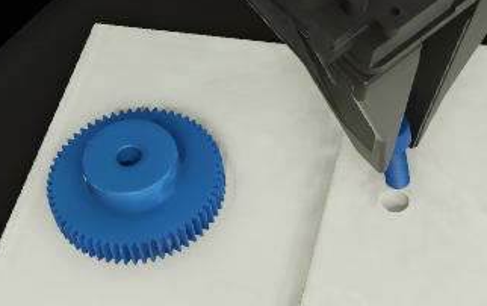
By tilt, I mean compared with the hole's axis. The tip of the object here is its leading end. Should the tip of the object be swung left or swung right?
It should be swung left.
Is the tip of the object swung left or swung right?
It's swung right.
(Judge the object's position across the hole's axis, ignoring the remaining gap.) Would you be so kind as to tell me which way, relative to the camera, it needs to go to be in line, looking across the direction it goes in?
Toward the camera
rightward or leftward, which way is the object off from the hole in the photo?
rightward
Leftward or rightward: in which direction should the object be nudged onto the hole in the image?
Leftward
